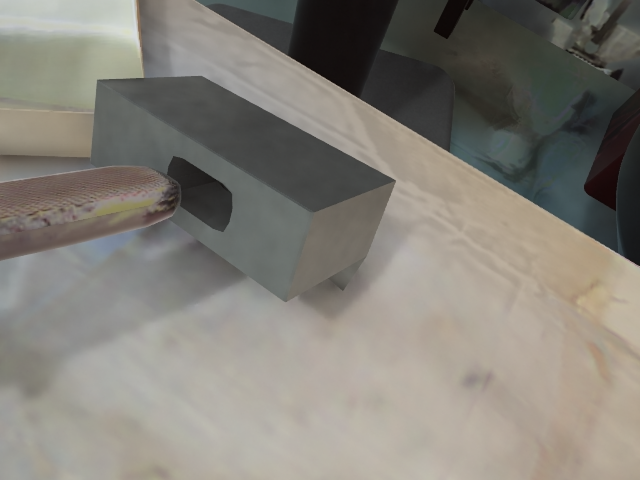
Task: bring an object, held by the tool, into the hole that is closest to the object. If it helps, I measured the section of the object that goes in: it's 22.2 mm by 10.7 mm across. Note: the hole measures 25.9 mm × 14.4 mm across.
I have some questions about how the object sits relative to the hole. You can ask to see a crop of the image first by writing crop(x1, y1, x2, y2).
crop(50, 80, 290, 320)
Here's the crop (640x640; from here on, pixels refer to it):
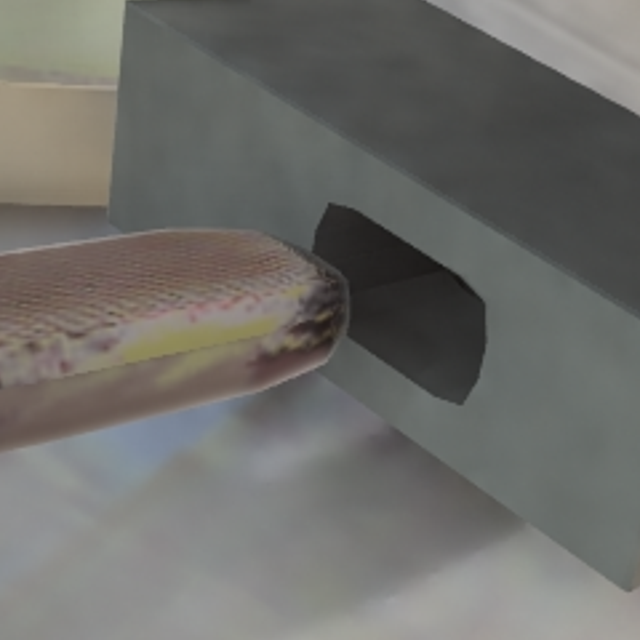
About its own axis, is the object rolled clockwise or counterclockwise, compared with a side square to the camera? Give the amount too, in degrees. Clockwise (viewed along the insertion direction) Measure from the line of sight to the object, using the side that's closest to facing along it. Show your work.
Across its leading end, its midline runs from (321, 324) to (322, 253)
Square to the camera, that would run from (329, 327) to (314, 251)
So it's rolled about 25° clockwise
Answer: 25° clockwise
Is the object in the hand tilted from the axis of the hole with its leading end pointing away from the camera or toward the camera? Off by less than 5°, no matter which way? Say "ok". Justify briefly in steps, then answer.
If it were straight, the object would be seen about 51° from end-on
It's seen about 64° from end-on
Its rear end leans 64 - 51 = 13° away from the camera, so its leading end points toward the camera
Answer: toward
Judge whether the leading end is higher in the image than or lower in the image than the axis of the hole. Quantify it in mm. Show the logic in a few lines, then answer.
Leading end at (322, 289), hole at (394, 303)
Gap along the axis ≈ 9.1 mm
Pushed straight in, it lands at (390, 272)
Its miss has a component of 30.5 px up in the image
Scale that way ≈ 9.69 px/mm
Offset = 30.5 / 9.69 = 3.1 mm
Answer: 3.1 mm higher
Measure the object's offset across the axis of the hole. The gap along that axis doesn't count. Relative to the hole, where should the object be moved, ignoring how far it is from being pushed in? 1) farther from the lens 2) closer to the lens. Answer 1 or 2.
1
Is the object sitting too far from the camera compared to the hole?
No
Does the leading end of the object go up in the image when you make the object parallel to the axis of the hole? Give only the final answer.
yes
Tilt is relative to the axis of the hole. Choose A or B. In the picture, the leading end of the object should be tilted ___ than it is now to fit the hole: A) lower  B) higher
B
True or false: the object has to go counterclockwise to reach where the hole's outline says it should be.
False.
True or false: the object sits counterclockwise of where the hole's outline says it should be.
True.
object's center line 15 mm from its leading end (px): (174, 314)
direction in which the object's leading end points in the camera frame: [0.73, -0.22, 0.64]
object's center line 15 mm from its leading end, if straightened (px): (193, 320)
